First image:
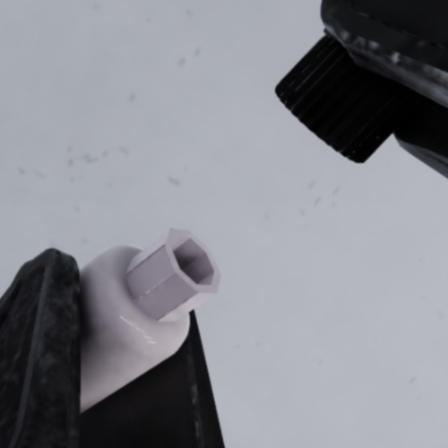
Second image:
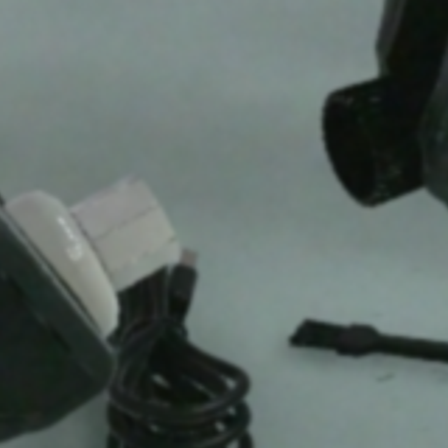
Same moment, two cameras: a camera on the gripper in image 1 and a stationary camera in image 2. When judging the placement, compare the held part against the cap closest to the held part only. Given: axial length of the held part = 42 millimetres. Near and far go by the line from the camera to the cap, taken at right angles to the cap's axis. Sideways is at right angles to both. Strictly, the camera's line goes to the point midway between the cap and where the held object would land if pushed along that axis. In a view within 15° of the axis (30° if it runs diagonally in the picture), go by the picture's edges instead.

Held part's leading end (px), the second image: x=156, y=214
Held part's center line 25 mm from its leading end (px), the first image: x=94, y=332
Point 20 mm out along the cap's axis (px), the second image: x=211, y=198
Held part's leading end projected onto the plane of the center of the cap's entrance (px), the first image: x=319, y=128
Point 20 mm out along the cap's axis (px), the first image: x=224, y=223
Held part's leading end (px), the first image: x=193, y=260
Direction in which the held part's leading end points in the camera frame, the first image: [0.61, -0.60, -0.52]
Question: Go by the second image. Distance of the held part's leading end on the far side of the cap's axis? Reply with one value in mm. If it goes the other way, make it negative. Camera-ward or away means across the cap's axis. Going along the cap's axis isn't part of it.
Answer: -0.4
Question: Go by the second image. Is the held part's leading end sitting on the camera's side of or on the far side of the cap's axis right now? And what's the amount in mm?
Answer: Camera's side, 0.4 mm
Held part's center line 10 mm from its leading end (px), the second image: x=86, y=254
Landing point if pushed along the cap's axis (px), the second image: x=350, y=148
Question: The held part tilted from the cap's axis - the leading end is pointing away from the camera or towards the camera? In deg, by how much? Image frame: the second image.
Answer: Towards, 8°
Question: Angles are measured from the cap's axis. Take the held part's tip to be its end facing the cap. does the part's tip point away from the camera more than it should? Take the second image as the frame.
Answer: no
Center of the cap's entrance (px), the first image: x=317, y=125
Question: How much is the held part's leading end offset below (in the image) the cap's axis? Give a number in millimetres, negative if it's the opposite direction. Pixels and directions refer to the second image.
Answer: -0.3
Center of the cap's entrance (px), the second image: x=349, y=150
